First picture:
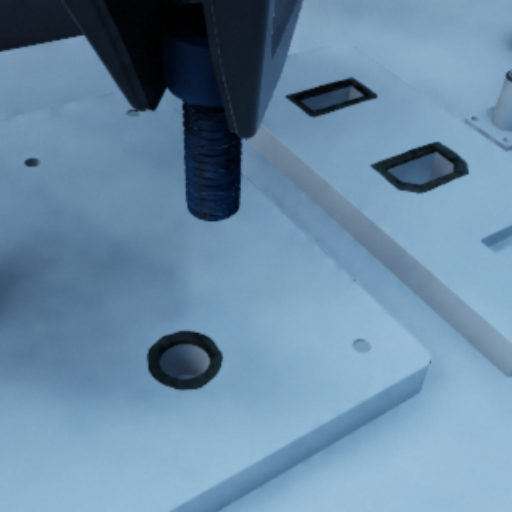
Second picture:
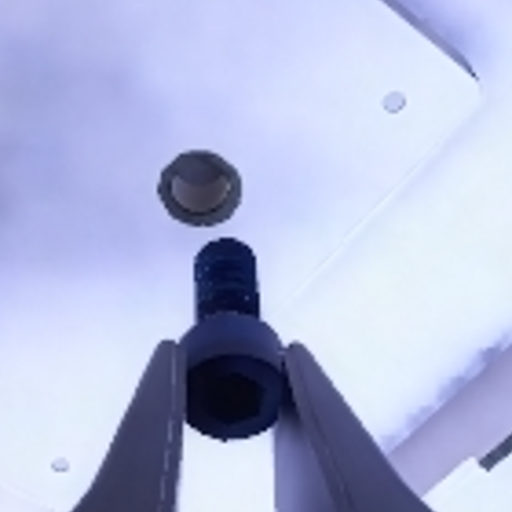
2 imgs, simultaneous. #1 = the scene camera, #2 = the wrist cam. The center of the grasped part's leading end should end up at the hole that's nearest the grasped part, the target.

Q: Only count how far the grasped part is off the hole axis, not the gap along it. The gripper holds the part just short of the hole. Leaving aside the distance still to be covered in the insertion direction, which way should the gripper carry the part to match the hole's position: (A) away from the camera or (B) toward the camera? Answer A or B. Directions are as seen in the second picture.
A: A
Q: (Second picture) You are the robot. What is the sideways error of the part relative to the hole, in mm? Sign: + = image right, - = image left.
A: +3 mm
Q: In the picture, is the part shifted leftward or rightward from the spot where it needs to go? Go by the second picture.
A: It's shifted rightward.
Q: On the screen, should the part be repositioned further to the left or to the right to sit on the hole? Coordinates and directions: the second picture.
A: It should be repositioned further to the left.
